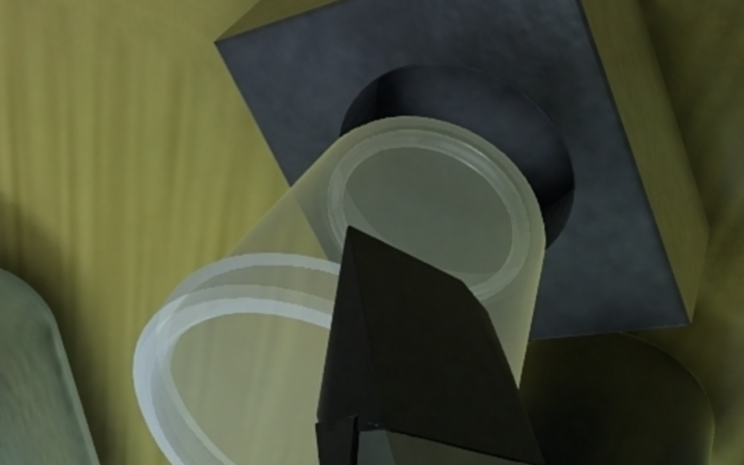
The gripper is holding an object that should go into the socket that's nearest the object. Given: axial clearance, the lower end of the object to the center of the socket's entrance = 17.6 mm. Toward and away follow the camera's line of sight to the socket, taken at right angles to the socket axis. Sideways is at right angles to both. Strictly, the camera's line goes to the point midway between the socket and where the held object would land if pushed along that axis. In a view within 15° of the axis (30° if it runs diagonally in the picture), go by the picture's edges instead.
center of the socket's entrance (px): [451, 174]
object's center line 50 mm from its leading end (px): [327, 409]
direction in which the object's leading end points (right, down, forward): [0.35, -0.60, 0.72]
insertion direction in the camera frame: [0.38, -0.58, 0.72]
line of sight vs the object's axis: 39.7 degrees
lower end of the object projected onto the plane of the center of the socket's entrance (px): [456, 167]

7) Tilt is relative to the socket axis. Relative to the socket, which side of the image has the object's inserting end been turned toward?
Left

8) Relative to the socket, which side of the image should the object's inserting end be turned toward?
Right

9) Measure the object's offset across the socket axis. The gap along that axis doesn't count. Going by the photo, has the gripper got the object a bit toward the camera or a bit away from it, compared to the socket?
A bit toward the camera, 2.3 mm.

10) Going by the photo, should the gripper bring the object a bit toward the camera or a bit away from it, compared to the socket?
A bit away from the camera, 2.3 mm.
